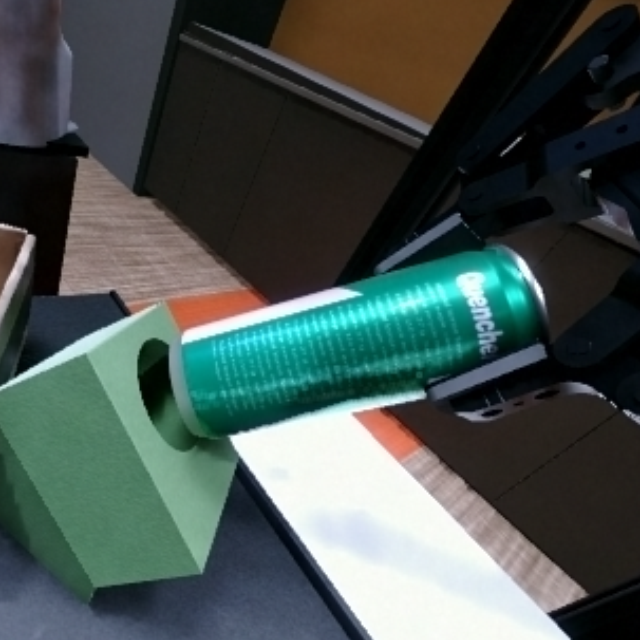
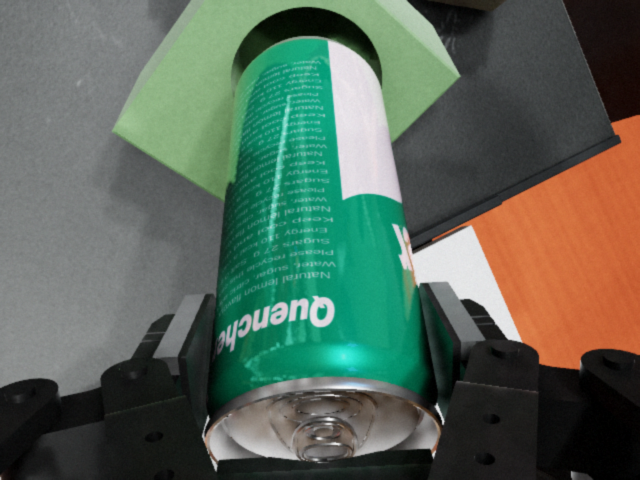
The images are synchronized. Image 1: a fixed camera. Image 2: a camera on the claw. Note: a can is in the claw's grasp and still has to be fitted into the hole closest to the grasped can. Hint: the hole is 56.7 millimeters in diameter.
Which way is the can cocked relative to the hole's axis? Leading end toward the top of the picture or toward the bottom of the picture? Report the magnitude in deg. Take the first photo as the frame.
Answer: 5 deg up

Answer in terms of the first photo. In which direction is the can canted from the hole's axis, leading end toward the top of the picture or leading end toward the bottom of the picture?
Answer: Up

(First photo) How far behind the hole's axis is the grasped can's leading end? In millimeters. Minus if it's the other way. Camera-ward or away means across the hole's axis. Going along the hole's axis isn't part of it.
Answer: 0

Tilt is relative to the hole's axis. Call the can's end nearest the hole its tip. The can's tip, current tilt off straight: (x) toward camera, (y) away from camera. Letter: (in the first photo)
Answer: x

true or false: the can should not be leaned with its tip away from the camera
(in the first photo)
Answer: false
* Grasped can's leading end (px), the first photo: (186, 387)
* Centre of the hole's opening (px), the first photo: (171, 393)
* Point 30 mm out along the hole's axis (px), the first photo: (227, 373)
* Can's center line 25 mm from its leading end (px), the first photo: (237, 375)
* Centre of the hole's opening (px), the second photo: (306, 84)
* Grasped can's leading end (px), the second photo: (308, 93)
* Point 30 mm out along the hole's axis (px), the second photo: (308, 121)
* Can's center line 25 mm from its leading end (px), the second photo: (310, 136)
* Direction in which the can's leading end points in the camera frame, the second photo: [-0.04, -0.74, 0.67]
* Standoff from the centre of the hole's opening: 9 mm
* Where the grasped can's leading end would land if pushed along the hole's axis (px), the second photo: (307, 83)
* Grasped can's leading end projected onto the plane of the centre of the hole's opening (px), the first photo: (171, 392)
